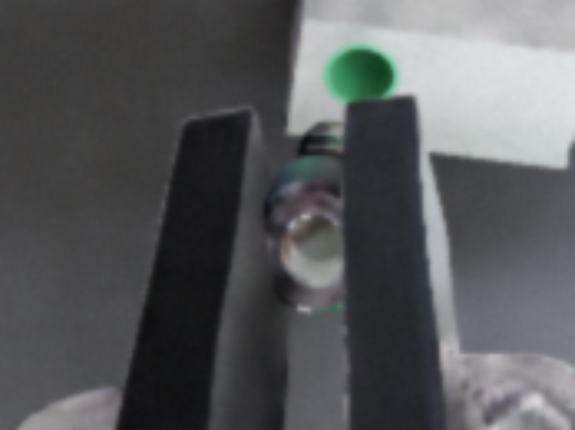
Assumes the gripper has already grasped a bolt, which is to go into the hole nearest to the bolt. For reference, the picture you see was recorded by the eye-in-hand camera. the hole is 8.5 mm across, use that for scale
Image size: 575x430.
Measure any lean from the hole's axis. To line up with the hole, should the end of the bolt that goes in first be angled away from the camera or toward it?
toward
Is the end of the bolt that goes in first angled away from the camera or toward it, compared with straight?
away
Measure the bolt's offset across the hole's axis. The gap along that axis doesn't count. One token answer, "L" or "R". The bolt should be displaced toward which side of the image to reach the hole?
R
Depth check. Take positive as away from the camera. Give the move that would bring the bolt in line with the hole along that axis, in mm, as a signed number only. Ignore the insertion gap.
-3.4
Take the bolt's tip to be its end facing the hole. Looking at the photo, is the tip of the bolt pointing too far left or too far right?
It's pointing too far right.
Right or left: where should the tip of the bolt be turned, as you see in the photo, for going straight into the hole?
left
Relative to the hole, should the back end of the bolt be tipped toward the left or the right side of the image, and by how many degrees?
Toward the right side, 3 degrees
